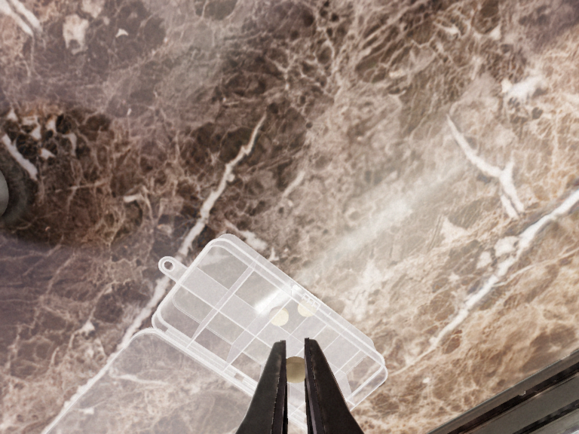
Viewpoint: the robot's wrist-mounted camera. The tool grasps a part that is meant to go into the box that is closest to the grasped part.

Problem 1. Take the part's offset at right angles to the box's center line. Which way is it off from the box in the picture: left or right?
Right
